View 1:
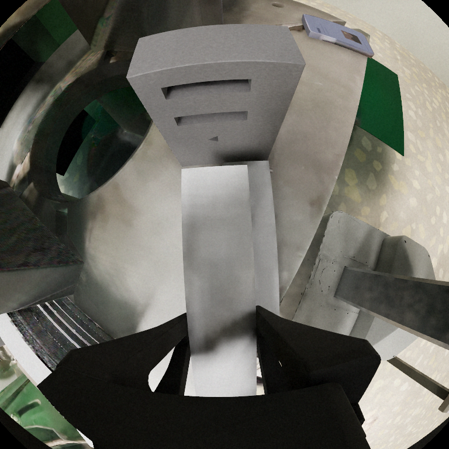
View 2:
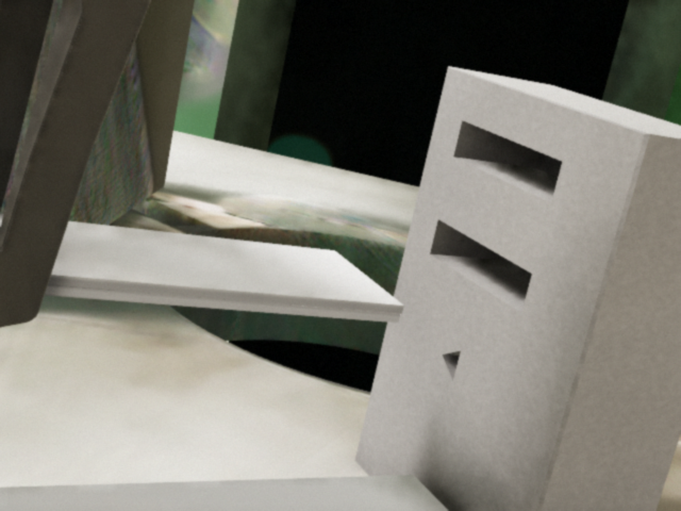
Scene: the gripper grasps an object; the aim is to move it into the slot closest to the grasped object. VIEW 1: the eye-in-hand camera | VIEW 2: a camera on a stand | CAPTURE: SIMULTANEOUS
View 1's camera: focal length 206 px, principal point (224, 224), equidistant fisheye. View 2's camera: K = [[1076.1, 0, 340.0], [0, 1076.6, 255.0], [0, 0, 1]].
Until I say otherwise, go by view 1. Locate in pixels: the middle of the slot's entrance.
(211, 117)

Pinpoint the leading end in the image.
(214, 167)

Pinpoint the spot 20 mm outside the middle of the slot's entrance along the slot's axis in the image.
(212, 147)

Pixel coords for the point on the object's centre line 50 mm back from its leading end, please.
(218, 260)

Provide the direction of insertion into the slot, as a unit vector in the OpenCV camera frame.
[-0.06, -0.99, 0.10]

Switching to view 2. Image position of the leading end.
(365, 284)

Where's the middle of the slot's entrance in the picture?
(477, 263)

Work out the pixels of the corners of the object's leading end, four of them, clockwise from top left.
(335, 250), (404, 305), (399, 322), (331, 266)

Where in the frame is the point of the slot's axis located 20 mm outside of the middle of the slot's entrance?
(405, 257)

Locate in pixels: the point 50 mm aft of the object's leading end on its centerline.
(154, 264)

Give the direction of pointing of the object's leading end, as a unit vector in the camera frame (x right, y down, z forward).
[0.88, 0.10, 0.47]

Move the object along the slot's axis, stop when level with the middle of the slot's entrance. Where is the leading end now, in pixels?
(469, 291)

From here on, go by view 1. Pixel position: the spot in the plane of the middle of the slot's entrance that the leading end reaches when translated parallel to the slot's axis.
(212, 124)

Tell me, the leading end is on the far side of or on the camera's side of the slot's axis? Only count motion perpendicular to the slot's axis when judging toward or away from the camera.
Far side

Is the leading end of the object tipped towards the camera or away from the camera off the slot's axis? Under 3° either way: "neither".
neither

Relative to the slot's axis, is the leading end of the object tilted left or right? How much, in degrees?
Right, 0.7°

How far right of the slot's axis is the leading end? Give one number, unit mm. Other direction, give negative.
0.4

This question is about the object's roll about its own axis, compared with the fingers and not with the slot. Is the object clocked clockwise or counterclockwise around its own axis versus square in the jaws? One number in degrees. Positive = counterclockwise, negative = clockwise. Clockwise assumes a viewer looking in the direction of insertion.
-0.8

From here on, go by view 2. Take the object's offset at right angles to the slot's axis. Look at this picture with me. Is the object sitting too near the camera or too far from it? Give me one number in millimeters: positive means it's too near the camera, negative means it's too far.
-2.2 mm

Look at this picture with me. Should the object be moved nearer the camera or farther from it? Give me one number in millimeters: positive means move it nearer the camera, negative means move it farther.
+2.2 mm
